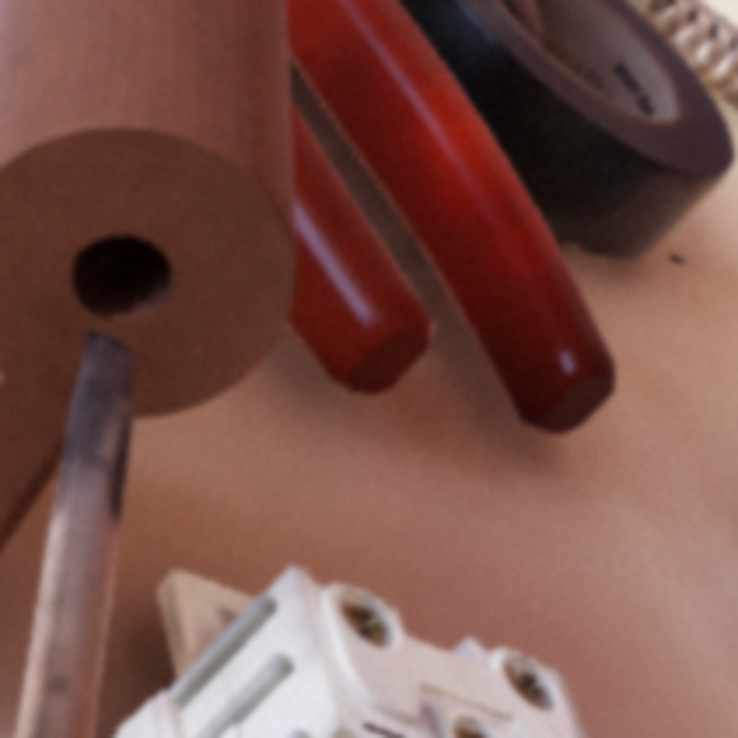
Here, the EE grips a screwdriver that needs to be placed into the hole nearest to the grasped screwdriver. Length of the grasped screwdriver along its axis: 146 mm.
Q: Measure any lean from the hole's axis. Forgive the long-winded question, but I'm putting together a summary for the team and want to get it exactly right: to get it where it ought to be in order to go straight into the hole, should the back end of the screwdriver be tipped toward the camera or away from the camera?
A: Toward
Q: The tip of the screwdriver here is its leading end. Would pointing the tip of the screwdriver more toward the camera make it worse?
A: Yes
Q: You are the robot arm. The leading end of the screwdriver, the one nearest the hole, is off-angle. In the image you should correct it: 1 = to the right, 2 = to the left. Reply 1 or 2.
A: 2
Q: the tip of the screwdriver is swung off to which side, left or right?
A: right
